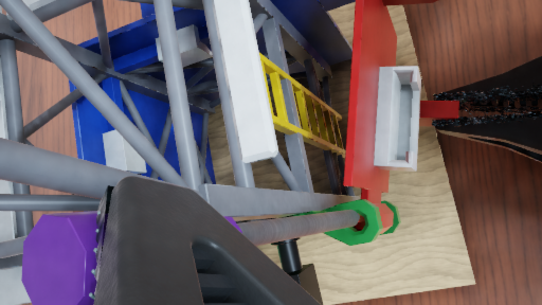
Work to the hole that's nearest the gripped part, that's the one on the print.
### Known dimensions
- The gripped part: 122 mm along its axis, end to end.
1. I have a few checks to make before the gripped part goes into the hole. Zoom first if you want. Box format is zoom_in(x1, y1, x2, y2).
zoom_in(300, 160, 410, 270)
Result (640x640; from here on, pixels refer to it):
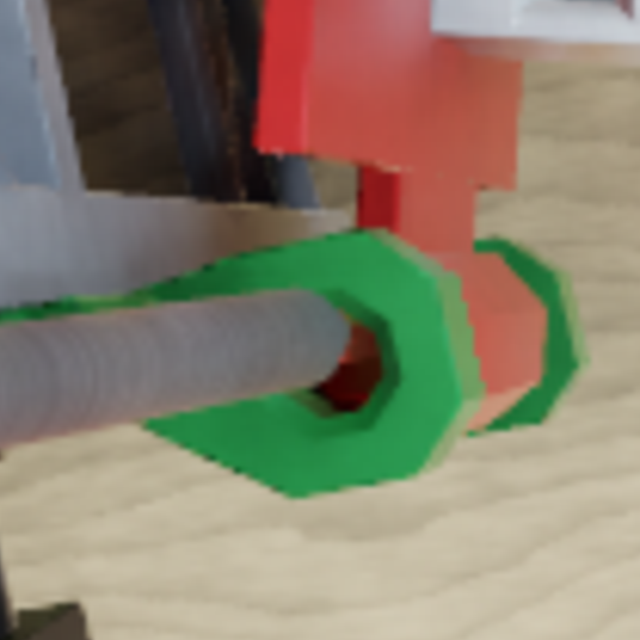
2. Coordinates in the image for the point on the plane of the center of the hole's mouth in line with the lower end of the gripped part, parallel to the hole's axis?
(345, 330)
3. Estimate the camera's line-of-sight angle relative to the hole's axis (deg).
11 degrees
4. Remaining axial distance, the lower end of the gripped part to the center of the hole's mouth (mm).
Unclear when looking along the axis: about 0 to 6 mm. A look from the side would help.
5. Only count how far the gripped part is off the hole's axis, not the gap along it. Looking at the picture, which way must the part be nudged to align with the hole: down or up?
Down
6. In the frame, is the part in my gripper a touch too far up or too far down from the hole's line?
up
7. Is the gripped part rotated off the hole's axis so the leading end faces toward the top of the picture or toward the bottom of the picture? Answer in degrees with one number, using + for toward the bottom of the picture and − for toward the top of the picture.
-2
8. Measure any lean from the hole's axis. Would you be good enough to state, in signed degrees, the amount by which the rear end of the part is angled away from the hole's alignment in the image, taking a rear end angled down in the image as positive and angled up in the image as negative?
+2°
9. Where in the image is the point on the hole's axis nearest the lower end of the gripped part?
(314, 365)
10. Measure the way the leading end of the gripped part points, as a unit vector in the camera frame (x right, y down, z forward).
[0.52, 0.05, 0.85]
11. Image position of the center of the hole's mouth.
(325, 363)
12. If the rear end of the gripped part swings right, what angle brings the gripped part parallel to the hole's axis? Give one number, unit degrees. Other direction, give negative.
10
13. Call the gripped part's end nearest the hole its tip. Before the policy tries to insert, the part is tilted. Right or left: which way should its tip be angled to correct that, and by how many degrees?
Left, 10 degrees
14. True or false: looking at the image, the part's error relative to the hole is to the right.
True
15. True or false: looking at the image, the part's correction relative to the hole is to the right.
False
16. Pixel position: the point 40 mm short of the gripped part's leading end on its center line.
(42, 379)
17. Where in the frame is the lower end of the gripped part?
(334, 331)
